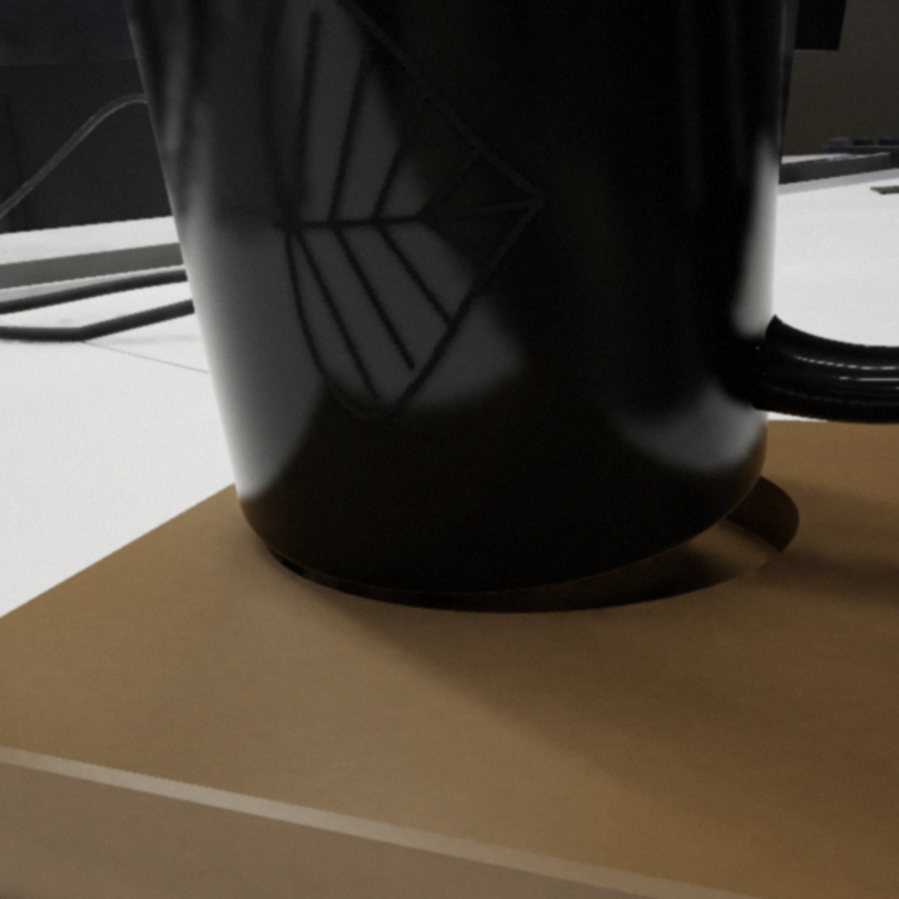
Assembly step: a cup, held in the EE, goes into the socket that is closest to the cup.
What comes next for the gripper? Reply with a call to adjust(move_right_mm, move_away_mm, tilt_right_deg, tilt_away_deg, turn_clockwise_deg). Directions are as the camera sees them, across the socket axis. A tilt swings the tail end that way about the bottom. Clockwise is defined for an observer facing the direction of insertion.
adjust(4.1, -1.0, 3, 10, 0)
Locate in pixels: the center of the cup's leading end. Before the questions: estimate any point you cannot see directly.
(493, 458)
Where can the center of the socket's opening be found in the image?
(520, 506)
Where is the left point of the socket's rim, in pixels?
(266, 515)
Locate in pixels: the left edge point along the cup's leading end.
(246, 480)
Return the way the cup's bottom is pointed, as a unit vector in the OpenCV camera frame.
[0.15, 0.86, 0.50]
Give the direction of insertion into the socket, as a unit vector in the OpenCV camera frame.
[0.07, 0.93, 0.35]
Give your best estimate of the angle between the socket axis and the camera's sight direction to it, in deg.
71°
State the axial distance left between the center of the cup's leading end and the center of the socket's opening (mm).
8 mm
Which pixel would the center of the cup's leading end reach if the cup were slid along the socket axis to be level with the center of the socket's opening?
(495, 505)
